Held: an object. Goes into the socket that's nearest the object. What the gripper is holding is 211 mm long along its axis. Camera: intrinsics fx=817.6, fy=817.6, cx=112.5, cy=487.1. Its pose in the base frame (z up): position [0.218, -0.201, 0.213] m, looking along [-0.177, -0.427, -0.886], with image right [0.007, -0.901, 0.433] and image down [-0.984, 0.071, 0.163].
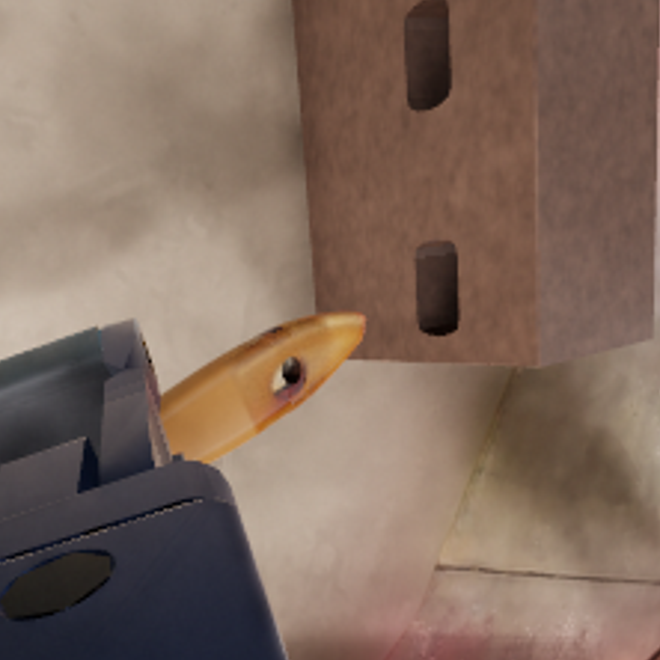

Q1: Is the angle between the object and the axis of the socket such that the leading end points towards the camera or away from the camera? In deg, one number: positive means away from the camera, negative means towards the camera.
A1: 7
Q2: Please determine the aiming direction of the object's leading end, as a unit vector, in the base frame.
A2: [0.40, -0.91, -0.14]
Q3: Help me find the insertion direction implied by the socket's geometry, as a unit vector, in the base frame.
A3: [0.16, -0.99, 0.00]
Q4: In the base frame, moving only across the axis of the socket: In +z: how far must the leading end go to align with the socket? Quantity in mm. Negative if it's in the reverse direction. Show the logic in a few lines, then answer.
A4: Move down in the image ≈ -4.0 mm, along [-0.98, -0.16, 0.10]
Move away from the camera ≈ -0.5 mm, along [-0.10, -0.02, -1.00]
z: -4.0 × 0.1 + -0.5 × -1.0 = 0.1 mm
Answer: 0.1
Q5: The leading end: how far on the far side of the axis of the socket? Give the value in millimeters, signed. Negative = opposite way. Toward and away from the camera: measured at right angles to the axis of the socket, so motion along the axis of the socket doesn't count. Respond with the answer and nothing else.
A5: 0.5
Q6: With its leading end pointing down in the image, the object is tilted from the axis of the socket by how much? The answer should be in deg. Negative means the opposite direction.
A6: -15
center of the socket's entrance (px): [436, 288]
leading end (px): [361, 318]
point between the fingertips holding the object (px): [123, 481]
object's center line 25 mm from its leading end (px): [297, 358]
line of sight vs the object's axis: 44°
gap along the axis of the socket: 25.9 mm
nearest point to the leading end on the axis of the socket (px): [361, 302]
